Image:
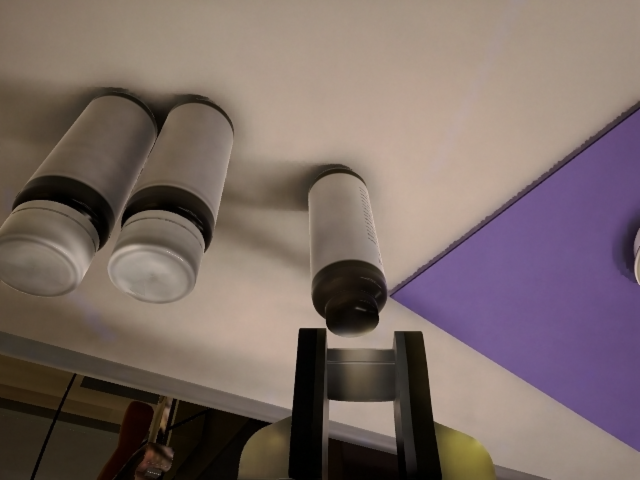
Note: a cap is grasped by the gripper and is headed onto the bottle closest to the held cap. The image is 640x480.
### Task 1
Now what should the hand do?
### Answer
Swing the cap's back end 6.4 degrees to the right and 34.7 degrees toward the viewer, pivoting on its leading end. Move the cap 1.6 mm to the left and 0.7 mm toward the viewer. Then slide it straight on.

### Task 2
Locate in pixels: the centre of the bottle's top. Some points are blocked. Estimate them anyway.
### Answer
(352, 321)

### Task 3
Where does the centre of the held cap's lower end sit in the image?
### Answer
(361, 348)

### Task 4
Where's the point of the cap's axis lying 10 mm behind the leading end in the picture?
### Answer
(361, 385)

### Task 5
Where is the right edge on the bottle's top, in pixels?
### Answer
(379, 318)

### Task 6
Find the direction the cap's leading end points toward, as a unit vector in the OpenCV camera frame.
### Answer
[0.01, -0.97, 0.24]

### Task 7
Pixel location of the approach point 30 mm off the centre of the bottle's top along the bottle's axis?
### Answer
(363, 415)

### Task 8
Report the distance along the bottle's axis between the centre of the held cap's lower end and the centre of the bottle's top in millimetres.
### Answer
9.8 mm

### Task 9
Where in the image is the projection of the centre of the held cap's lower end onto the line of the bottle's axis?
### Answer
(355, 348)

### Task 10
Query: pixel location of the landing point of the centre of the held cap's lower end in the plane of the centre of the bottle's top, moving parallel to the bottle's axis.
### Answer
(357, 321)
